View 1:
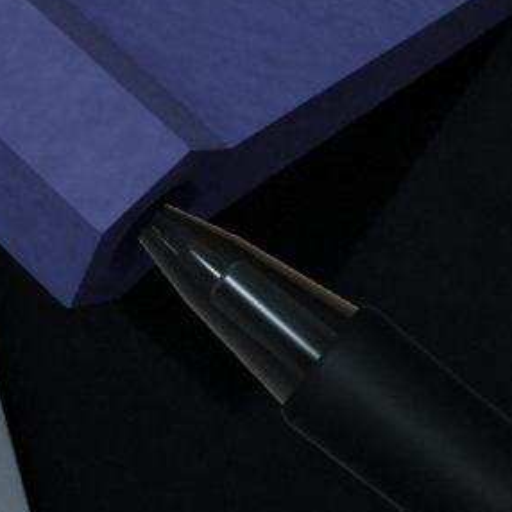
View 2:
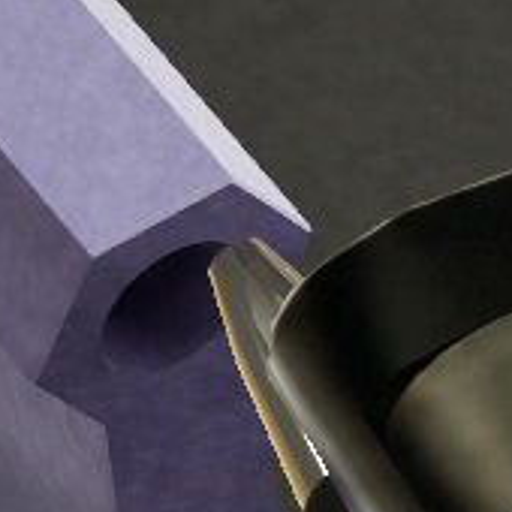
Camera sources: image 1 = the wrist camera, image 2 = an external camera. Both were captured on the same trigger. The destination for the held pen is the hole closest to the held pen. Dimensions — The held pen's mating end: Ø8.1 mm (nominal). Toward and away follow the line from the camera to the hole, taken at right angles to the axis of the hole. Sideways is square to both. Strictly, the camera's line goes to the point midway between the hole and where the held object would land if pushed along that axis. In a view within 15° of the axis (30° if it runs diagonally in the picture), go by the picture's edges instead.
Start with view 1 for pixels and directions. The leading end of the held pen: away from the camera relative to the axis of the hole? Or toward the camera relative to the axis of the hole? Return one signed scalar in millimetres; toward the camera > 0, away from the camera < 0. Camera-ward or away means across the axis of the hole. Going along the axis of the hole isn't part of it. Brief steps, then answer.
View 1: leading end at [152, 221], hole at [153, 227]
View 2: leading end at [235, 257], hole at [174, 308]
Let g be the gap along the axis, d the offset away from view 1's camera, and s the offset downward in view 1
s ≈ -0.3 mm
In view 1 it looks -0.4 mm out along the axis: 0.96 g + 0.28 d = -0.4
In view 2 it looks 4.6 mm across the axis (right is positive): -0.93 d - 0.37 s = 4.6
Solving: g = 1.0 mm, d = -4.8 mm
=> +4.8

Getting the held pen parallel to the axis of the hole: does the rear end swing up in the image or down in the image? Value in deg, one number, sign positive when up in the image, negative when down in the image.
-5

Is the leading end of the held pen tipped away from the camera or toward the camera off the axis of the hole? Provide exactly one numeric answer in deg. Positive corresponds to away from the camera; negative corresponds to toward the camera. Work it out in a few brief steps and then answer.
If it were straight, the held pen would be seen about 73° from end-on
It's seen about 82° from end-on
Its rear end leans 82 - 73 = 9° away from the camera, so its leading end points toward the camera
=> -9

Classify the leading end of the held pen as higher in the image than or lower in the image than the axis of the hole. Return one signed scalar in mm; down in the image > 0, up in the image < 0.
-0.3
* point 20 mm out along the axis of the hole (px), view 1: [332, 393]
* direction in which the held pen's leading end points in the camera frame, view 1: [-0.78, -0.61, 0.16]
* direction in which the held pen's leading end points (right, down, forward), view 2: [-0.52, -0.77, 0.38]
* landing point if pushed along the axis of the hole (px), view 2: [225, 246]
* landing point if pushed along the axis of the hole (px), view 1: [143, 213]

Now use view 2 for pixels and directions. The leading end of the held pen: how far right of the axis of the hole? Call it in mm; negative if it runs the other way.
+4.6

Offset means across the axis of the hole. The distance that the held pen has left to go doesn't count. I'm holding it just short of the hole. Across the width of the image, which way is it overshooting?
To the right.

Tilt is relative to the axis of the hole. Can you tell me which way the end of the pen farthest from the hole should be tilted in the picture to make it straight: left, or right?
Right

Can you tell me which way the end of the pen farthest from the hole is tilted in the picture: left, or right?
Left
